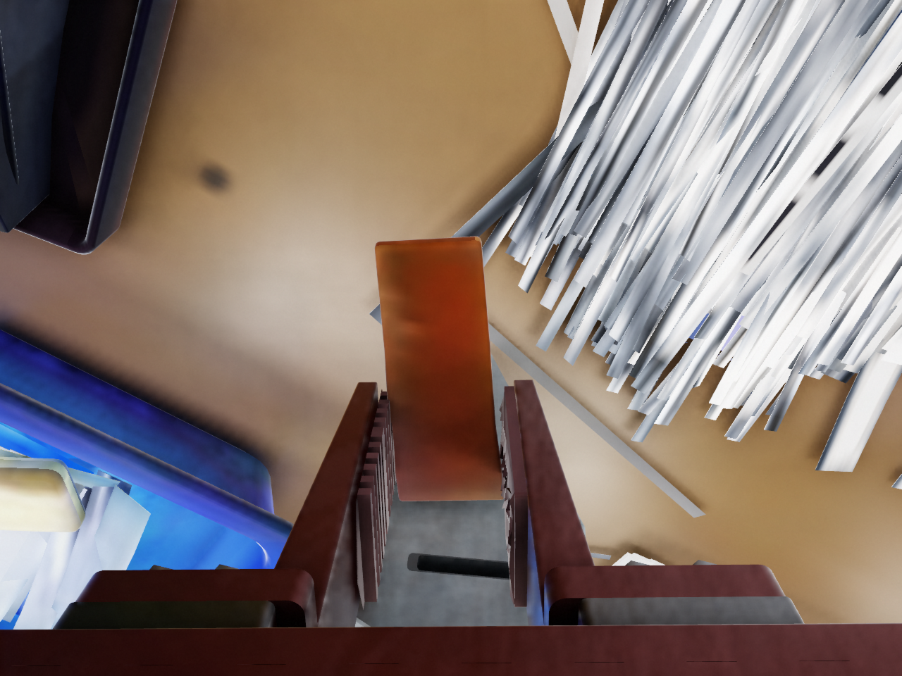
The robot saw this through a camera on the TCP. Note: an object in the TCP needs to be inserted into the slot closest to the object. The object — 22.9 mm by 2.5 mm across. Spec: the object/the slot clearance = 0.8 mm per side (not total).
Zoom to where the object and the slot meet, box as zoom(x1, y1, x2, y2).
zoom(110, 80, 630, 600)
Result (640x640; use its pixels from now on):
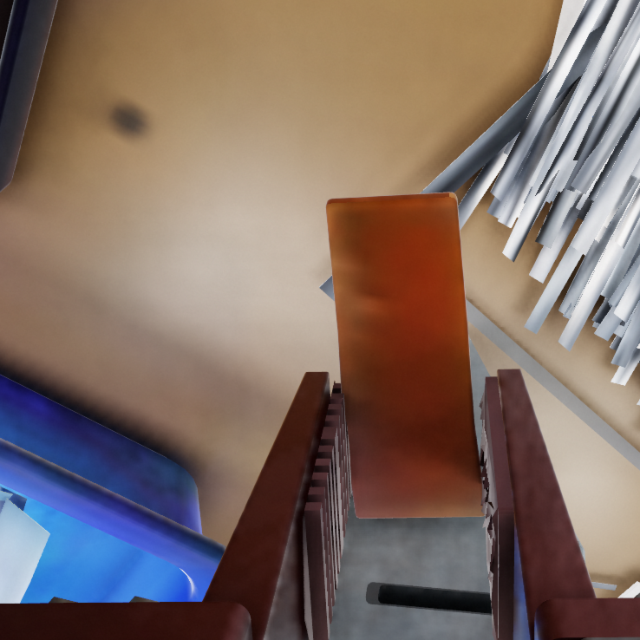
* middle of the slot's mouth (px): [447, 600]
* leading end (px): [421, 514]
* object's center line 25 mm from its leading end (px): [411, 409]
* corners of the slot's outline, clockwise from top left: [379, 584], [517, 597], [517, 616], [377, 603]
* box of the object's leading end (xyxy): [355, 507, 486, 520]
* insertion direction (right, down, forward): [-0.06, 0.78, 0.62]
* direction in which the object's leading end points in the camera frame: [0.07, 0.79, 0.62]
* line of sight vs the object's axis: 42°
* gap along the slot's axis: 11.7 mm
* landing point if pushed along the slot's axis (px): [416, 557]
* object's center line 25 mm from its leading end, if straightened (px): [431, 410]
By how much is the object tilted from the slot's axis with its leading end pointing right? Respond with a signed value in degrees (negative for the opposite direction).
+7
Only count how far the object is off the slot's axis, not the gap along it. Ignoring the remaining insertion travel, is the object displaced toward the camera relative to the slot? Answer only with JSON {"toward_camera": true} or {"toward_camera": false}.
{"toward_camera": false}
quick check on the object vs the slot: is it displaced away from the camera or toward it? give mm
away from the camera, 8.6 mm
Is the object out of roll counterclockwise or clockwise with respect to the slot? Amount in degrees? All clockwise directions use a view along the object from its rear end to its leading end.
2° counterclockwise
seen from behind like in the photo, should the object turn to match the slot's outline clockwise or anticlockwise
clockwise
